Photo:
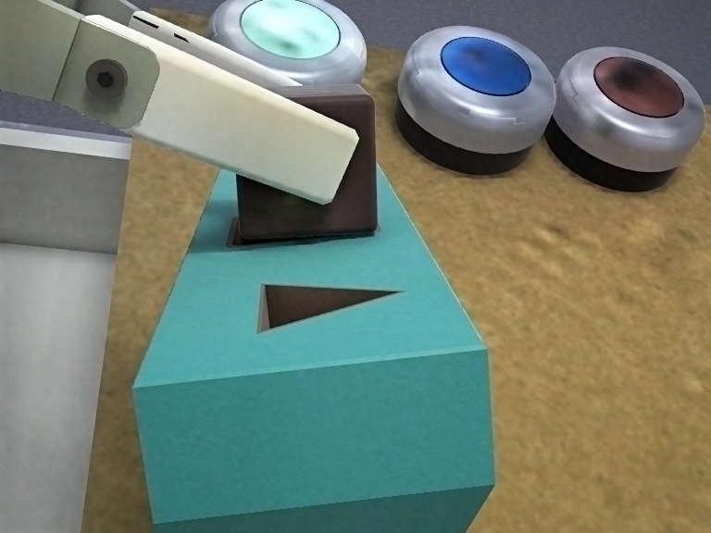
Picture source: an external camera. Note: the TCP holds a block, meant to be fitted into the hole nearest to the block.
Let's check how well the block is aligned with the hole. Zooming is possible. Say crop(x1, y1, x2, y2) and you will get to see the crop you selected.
crop(130, 30, 420, 320)
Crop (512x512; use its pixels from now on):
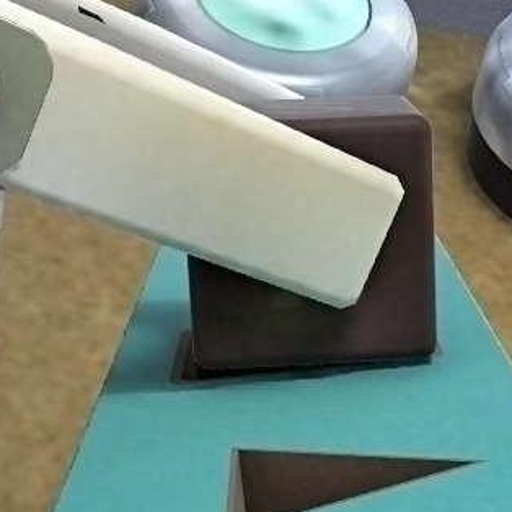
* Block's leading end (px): [312, 340]
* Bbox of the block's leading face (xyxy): [195, 311, 438, 373]
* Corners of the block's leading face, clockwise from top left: [200, 322], [415, 311], [438, 361], [195, 373]
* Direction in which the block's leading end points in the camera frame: [0.03, 0.96, 0.27]
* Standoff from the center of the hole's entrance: 1.6 mm
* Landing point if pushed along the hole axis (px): [313, 351]
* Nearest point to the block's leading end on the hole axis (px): [303, 331]
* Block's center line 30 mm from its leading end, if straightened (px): [289, 122]

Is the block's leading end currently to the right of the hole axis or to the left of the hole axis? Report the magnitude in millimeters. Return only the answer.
Right, 1.1 mm

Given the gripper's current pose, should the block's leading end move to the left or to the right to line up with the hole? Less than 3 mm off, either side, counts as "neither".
neither

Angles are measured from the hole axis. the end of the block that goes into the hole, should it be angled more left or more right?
right

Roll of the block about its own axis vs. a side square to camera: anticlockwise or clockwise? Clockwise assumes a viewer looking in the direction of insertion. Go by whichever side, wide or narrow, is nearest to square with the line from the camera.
Anticlockwise

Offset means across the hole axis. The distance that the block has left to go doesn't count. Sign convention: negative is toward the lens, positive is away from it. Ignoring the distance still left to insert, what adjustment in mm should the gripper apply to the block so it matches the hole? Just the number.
6.9

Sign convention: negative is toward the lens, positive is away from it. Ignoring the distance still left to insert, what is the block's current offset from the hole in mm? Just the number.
-6.9

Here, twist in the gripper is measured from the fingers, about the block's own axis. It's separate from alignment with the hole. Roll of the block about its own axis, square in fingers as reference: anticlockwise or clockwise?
Anticlockwise
